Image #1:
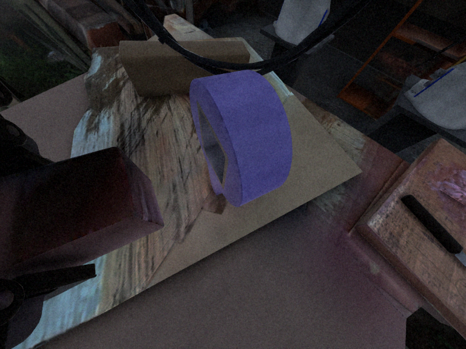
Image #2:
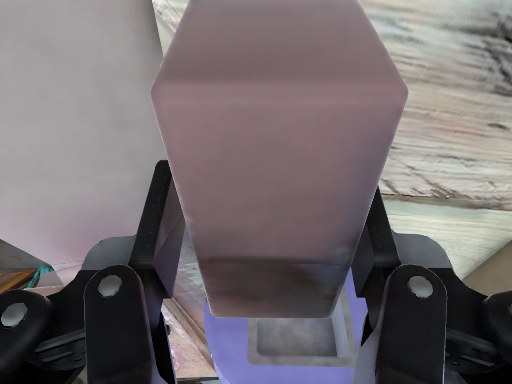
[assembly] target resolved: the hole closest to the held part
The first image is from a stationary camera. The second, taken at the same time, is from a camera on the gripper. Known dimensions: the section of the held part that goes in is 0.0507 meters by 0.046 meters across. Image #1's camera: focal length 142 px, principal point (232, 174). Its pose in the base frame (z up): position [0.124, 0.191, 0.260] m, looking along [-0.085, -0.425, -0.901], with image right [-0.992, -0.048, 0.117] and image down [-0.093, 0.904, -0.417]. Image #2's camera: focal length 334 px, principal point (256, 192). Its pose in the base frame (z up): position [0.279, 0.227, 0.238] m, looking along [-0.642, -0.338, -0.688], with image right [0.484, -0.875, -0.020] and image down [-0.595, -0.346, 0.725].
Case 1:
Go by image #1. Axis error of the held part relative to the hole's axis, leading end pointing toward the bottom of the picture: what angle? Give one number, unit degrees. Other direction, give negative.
0
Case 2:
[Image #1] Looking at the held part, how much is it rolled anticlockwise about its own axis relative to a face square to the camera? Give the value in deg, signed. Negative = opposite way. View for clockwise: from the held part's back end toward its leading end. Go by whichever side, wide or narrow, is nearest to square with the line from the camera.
27
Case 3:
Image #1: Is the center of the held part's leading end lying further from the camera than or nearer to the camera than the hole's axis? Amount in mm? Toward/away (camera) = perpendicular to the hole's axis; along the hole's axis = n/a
13.9 mm nearer
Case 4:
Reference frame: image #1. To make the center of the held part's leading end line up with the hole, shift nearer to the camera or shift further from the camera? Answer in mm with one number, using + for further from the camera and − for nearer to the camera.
13.9
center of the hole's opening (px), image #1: (211, 151)
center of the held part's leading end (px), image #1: (145, 191)
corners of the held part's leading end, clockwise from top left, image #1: (118, 144), (151, 178), (166, 226), (134, 216)
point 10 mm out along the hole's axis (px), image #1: (201, 154)
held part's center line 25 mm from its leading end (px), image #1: (103, 207)
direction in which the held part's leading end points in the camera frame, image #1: [0.89, -0.36, 0.29]
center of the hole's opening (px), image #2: (298, 306)
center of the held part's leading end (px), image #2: (270, 261)
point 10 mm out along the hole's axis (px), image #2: (300, 298)
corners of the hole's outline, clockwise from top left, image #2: (256, 265), (334, 265), (350, 356), (255, 356)
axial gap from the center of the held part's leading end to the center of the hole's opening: 55.8 mm
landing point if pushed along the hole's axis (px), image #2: (267, 316)
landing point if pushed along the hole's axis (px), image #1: (220, 163)
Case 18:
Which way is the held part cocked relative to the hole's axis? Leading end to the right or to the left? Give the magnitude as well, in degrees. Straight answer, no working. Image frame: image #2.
0 deg
